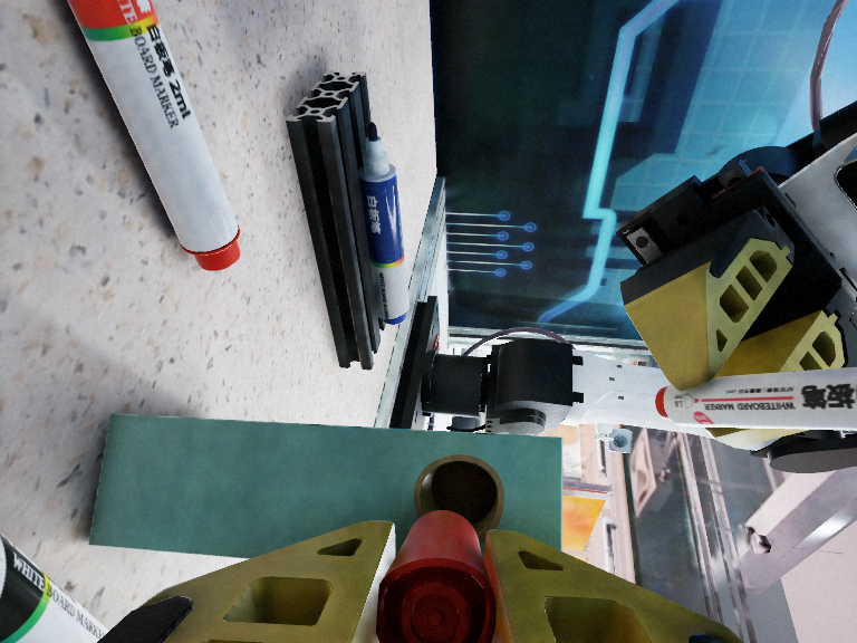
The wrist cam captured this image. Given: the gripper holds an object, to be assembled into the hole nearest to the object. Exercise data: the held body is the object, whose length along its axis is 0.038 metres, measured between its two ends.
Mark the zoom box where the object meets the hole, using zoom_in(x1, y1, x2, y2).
zoom_in(280, 353, 570, 643)
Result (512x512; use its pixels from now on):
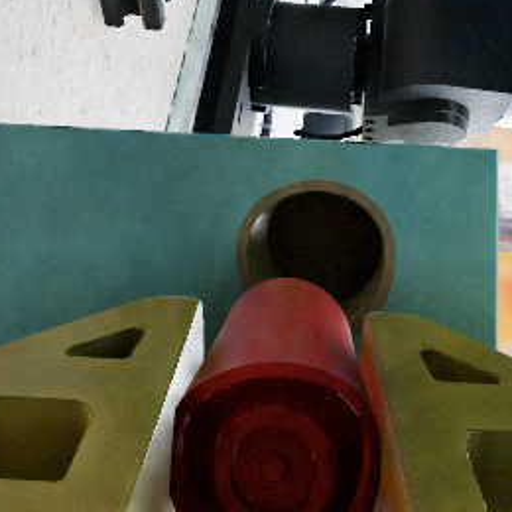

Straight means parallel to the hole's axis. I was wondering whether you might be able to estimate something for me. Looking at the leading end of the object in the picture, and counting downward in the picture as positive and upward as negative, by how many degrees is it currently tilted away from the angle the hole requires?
-3.4°

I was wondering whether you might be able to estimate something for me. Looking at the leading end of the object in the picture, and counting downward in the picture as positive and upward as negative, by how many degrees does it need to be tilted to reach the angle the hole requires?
+3.4°

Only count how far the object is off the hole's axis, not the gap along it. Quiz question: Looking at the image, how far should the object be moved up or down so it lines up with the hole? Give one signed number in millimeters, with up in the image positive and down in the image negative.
+9.0 mm

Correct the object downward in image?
No
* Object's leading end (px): (286, 344)
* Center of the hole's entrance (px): (315, 260)
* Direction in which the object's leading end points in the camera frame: [0.05, 0.15, 0.99]
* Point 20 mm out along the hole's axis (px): (303, 283)

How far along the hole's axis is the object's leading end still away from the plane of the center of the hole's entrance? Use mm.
Unclear when looking along the axis: about 0 to 13 mm. A look from the side would help.
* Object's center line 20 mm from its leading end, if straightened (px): (267, 387)
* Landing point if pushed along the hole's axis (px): (290, 336)
